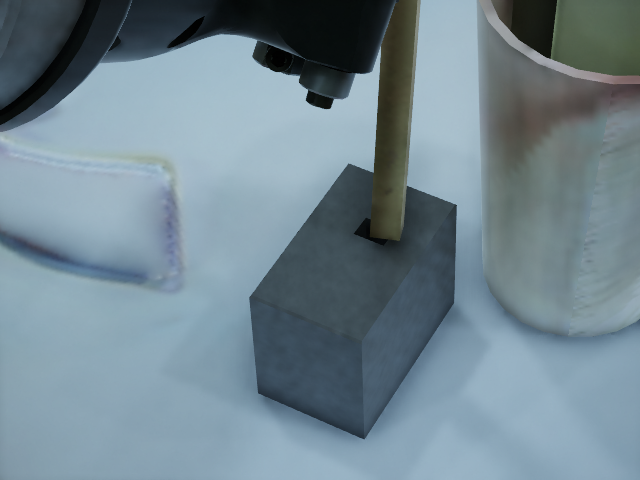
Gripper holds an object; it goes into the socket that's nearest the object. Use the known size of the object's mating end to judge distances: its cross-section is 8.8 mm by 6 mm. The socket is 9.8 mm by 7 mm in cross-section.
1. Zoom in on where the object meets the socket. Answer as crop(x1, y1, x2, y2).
crop(320, 150, 450, 280)
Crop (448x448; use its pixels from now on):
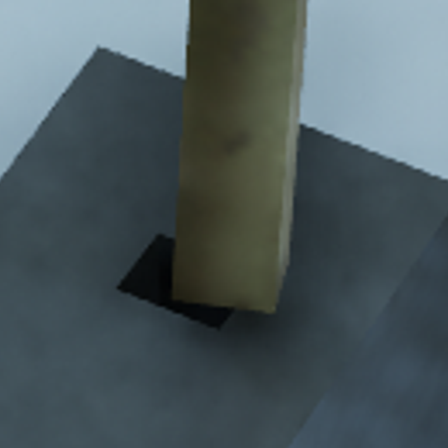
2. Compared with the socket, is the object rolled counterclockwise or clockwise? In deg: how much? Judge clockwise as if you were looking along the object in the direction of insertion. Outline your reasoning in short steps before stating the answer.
Across its leading end, its midline runs from (177, 274) to (282, 290)
Matched to the socket, that would run from (183, 263) to (276, 301)
So it's rolled about 19° counterclockwise
Answer: counterclockwise, 19°
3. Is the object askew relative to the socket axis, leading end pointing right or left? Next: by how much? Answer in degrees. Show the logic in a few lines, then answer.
Leading end at (229, 282)
20 mm back along its center line: (241, 105)
If it were straight, that would be at (227, 117)
The difference has a component of 13.6 px right
At about 12.57 px/mm, that's 13.6 / 12.57 = 1.1 mm
Its upper end leans asin(1.1 / 20) = 3° that way, so its leading end points left
Answer: left, 3°
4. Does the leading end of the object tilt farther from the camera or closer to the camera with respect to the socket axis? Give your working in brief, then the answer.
Leading end at (229, 282)
20 mm back along its center line: (241, 105)
If it were straight, that would be at (227, 117)
The difference has a component of 12.5 px farther from the camera
At about 9.27 px/mm, that's 12.5 / 9.27 = 1.3 mm
Its upper end leans asin(1.3 / 20) = 4° that way, so its leading end points closer to the camera
Answer: closer
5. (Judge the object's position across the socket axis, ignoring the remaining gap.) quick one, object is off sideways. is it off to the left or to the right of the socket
to the right
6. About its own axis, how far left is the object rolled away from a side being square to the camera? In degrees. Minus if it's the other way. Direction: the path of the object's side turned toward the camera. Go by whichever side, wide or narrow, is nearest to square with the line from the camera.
+7
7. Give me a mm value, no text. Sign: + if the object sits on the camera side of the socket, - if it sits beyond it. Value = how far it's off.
2.0
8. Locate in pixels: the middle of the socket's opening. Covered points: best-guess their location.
(188, 281)
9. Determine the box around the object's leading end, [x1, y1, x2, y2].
[171, 249, 287, 315]
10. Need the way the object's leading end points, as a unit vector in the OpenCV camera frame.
[-0.02, 0.70, 0.71]
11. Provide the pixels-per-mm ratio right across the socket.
12.2
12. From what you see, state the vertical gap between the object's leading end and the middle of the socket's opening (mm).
2.1 mm
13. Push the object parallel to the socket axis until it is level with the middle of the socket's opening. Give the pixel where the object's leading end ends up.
(230, 299)
